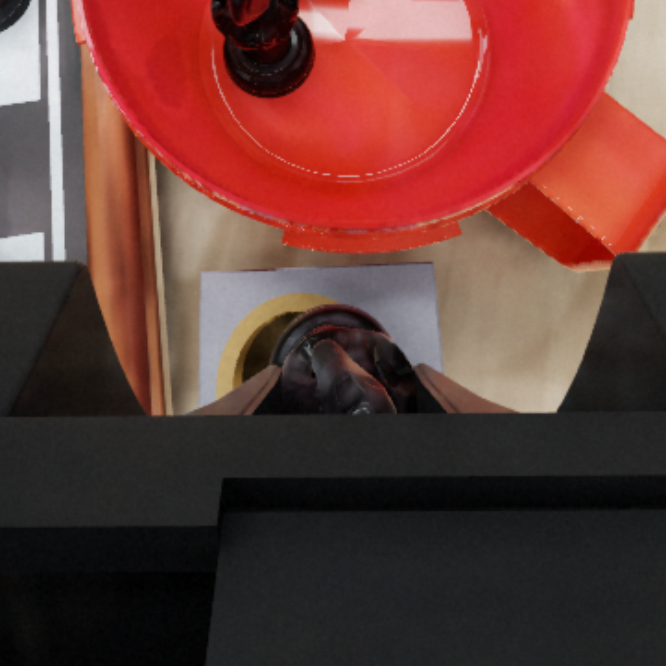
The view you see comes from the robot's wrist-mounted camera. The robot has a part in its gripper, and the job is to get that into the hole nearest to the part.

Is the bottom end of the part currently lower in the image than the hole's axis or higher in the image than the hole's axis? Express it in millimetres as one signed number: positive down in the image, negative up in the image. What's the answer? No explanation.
-2
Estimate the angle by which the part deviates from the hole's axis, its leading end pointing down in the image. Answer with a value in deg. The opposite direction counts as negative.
-2
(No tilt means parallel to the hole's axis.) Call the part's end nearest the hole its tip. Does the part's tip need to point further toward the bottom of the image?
Yes
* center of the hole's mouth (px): [300, 383]
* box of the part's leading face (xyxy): [267, 303, 401, 453]
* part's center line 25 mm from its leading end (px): [340, 388]
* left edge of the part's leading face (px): [267, 376]
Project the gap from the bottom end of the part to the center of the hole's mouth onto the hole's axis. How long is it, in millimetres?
Can't tell exactly from nearly end-on: about 0 to 14 mm. A look from the side would help.
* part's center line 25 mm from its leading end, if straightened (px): [337, 384]
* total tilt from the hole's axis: 2°
